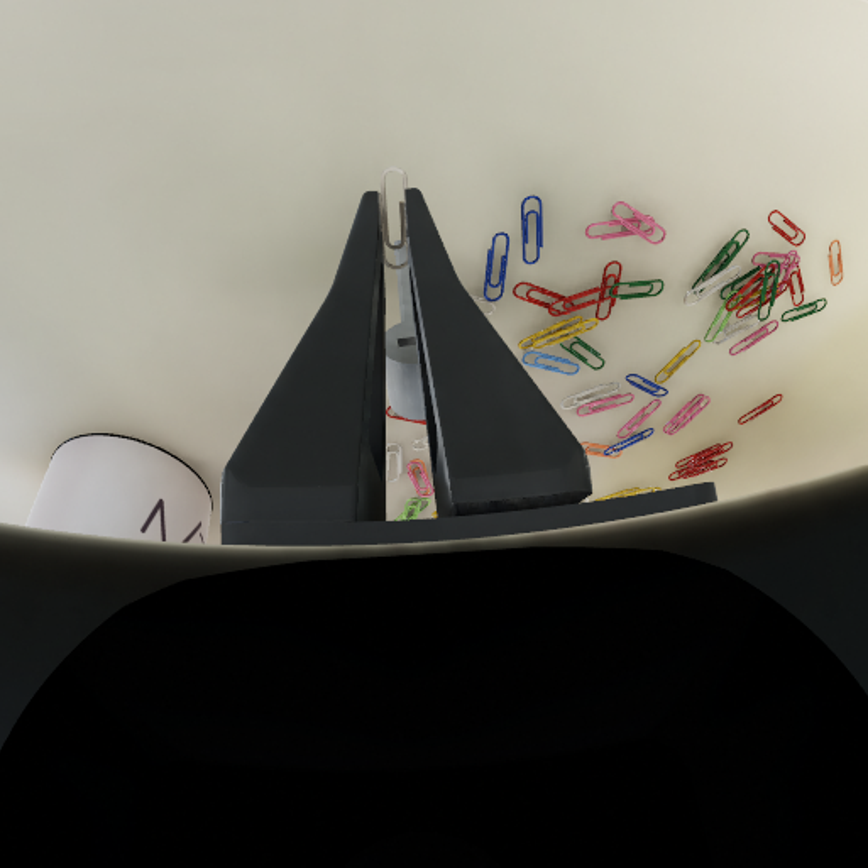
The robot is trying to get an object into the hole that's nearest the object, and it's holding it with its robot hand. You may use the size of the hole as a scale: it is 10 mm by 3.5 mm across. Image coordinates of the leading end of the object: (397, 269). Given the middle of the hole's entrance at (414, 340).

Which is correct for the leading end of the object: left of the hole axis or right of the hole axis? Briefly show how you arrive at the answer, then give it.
Leading end at (397, 269), hole at (414, 340)
Gap along the axis ≈ 23.2 mm
Pushed straight in, it lands at (407, 341)
Its miss has a component of 7.9 px left
Scale that way ≈ 3.76 px/mm
Offset = 7.9 / 3.76 = 2.1 mm
=> Left
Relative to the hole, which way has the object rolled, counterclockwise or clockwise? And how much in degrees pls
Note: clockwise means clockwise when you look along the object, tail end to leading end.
4° clockwise
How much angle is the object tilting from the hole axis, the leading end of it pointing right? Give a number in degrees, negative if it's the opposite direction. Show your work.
Leading end at (397, 269)
20 mm back along its center line: (392, 195)
If it were straight, that would be at (387, 196)
The difference has a component of 4.6 px right
At about 4.33 px/mm, that's 4.6 / 4.33 = 1.1 mm
Its tail end leans asin(1.1 / 20) = 3° that way, so its leading end points left
=> -3
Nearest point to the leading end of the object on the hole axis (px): (405, 267)
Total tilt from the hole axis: 3°
